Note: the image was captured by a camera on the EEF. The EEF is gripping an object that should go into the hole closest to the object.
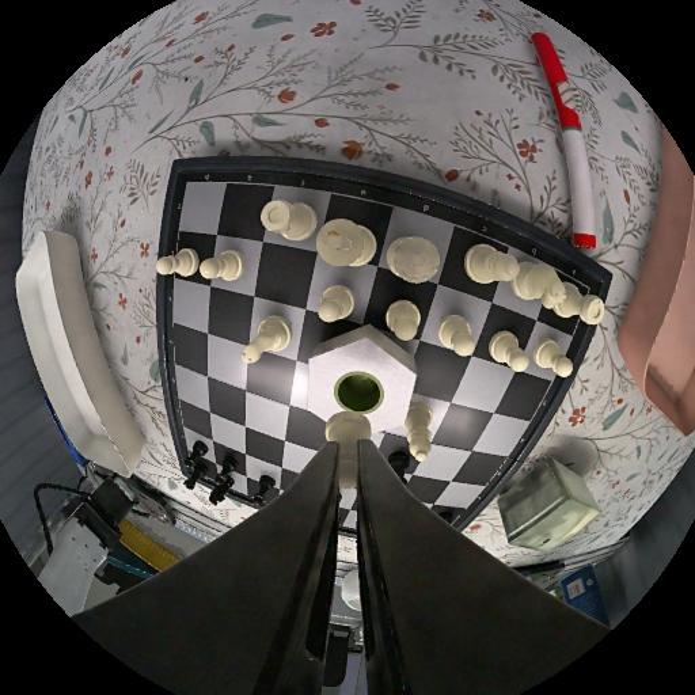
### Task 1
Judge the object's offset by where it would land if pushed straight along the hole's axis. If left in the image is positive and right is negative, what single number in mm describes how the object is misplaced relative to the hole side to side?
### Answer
+1.0 mm
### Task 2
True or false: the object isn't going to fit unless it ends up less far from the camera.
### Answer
False
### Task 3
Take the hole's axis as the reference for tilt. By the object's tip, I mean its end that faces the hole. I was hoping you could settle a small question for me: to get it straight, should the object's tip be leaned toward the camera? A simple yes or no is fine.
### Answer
No
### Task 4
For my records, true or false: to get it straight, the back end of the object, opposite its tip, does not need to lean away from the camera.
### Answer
True
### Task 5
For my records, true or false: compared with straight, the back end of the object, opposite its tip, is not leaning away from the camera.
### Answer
False
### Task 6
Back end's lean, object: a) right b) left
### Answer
a
